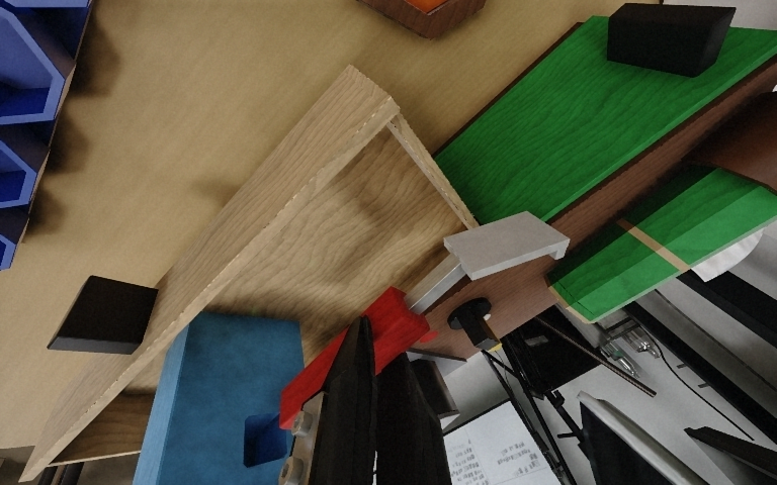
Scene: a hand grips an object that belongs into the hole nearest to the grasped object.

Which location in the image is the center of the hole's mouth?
x=266, y=436
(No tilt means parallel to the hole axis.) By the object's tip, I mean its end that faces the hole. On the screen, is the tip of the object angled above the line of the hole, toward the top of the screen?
No
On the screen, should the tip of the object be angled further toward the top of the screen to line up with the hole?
Yes
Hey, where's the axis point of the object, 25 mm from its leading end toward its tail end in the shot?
x=326, y=382
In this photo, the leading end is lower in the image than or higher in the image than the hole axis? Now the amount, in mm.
3.5 mm higher
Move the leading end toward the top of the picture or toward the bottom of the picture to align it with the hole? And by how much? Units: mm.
3.5 mm down
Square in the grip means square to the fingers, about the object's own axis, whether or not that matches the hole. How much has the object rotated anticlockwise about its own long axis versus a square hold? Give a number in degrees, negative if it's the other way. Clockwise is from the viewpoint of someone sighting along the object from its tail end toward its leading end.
12
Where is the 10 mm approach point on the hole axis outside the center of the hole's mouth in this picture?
x=275, y=428
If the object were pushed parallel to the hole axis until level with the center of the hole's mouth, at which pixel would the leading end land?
x=272, y=430
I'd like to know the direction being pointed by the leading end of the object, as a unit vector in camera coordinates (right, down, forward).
[-0.67, 0.69, 0.26]
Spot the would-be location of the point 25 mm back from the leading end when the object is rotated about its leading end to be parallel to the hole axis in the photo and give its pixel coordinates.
x=323, y=385
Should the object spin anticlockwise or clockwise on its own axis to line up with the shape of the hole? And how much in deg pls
9° anticlockwise
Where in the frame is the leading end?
x=295, y=410
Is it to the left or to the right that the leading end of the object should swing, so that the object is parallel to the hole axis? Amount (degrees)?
3° right
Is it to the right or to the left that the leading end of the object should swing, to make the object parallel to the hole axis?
Right
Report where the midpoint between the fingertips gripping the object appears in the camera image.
x=376, y=328
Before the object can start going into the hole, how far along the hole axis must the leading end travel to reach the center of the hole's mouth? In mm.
23.8 mm
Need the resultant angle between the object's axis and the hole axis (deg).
6
